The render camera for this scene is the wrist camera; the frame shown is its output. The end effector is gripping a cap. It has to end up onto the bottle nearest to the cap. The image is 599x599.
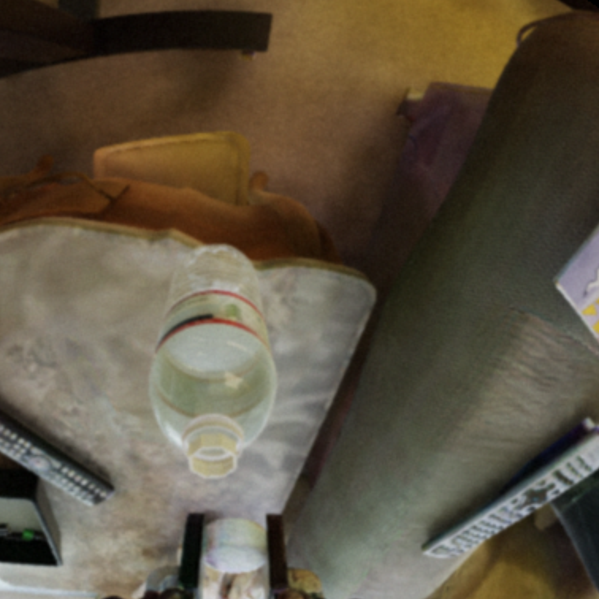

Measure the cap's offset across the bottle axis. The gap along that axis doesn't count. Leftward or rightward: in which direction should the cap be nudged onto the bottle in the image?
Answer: Leftward
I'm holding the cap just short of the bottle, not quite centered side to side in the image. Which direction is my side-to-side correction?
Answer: Leftward.
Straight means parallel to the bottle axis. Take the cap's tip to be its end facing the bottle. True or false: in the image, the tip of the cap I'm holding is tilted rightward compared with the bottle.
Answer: True
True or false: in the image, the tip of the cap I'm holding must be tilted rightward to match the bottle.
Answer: False
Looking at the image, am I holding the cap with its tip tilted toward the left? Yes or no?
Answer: No
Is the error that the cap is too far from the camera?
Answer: Yes
